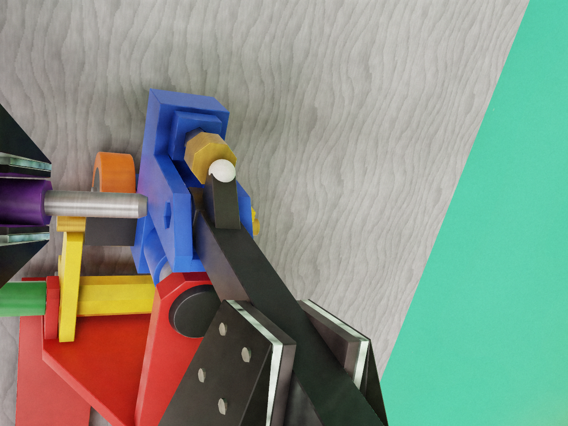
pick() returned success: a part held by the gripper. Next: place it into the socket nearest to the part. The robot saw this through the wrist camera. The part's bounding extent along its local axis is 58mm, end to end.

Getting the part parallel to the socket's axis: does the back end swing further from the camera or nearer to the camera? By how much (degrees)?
16 deg nearer

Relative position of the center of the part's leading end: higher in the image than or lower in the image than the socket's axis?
Higher
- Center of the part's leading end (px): [147, 206]
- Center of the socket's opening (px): [167, 214]
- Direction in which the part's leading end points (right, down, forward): [0.99, 0.03, 0.17]
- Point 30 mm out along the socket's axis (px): [67, 210]
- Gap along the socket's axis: 6.0 mm
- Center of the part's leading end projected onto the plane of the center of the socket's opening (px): [166, 207]
